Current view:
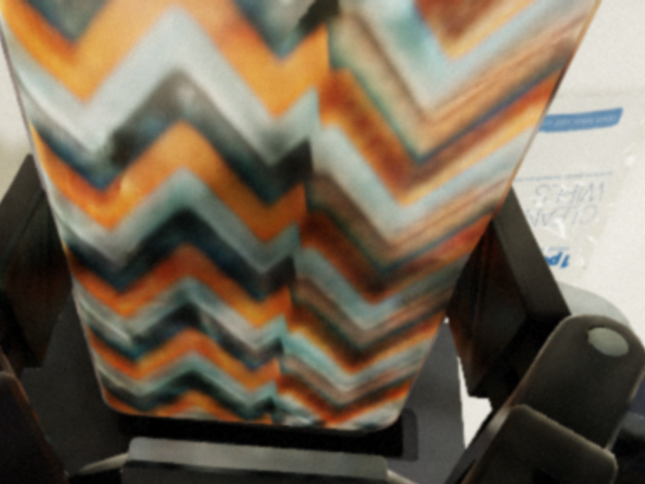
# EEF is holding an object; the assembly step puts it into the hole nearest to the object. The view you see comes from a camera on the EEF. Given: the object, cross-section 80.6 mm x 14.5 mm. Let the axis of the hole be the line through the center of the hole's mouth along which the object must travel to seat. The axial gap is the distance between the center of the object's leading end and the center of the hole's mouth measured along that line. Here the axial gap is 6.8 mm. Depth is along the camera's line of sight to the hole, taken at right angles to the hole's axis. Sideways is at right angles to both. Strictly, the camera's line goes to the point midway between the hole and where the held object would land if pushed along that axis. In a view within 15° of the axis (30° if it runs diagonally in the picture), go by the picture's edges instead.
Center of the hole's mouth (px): [272, 421]
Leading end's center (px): [249, 405]
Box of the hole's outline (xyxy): [133, 384, 403, 458]
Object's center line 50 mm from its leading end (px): [262, 260]
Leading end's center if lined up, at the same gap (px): [275, 414]
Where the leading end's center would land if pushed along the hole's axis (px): [246, 412]
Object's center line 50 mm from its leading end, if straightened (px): [277, 323]

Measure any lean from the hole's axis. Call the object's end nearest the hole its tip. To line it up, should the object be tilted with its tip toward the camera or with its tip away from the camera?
Tilt it 16° with its tip away from the camera.

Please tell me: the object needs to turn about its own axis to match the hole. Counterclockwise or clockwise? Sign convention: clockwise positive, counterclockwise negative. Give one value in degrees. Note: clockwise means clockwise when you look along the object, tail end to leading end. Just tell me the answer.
0

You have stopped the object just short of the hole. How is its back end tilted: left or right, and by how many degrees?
Left, 10°

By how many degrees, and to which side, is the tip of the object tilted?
10° to the right

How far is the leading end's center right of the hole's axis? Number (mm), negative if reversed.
-8
